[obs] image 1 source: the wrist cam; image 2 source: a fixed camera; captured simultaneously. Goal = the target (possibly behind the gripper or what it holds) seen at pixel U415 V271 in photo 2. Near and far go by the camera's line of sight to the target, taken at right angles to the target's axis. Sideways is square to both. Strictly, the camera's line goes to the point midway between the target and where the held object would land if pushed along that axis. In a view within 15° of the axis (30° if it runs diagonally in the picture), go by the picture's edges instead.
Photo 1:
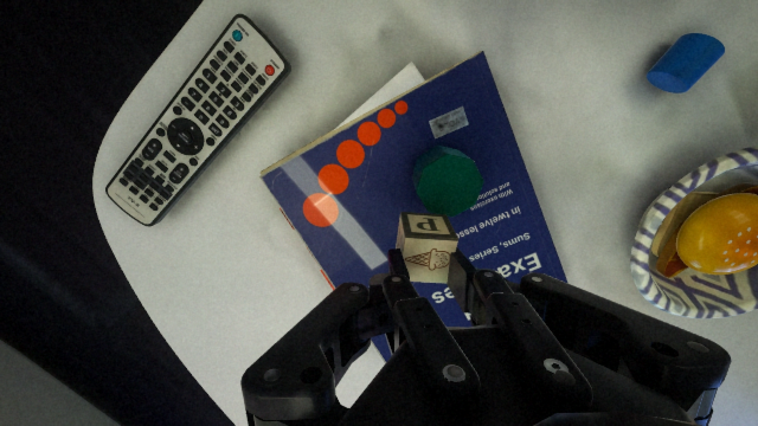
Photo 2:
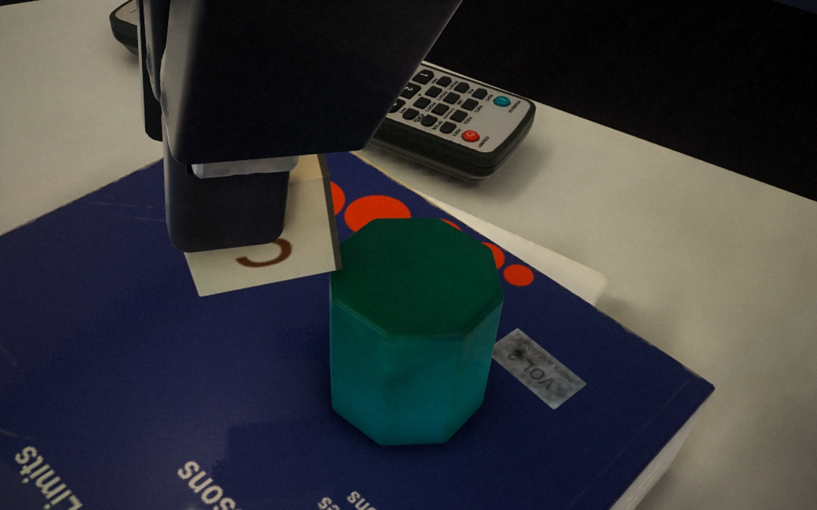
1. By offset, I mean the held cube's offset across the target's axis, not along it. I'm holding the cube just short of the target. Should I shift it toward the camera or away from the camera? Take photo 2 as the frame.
I should shift it toward the camera.

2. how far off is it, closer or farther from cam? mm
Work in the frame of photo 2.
farther, 9 mm

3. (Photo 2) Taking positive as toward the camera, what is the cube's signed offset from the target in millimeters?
-9 mm

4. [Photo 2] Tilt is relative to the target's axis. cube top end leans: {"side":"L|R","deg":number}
{"side":"L","deg":5}

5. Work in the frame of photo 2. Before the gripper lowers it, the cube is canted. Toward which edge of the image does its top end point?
Left

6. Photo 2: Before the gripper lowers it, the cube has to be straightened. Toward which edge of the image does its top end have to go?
Right

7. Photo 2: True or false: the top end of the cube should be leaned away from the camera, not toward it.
True

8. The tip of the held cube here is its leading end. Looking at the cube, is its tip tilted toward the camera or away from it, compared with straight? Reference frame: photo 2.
away

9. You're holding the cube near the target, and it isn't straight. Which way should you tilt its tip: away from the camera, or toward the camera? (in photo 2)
toward

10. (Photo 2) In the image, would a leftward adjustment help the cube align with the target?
No
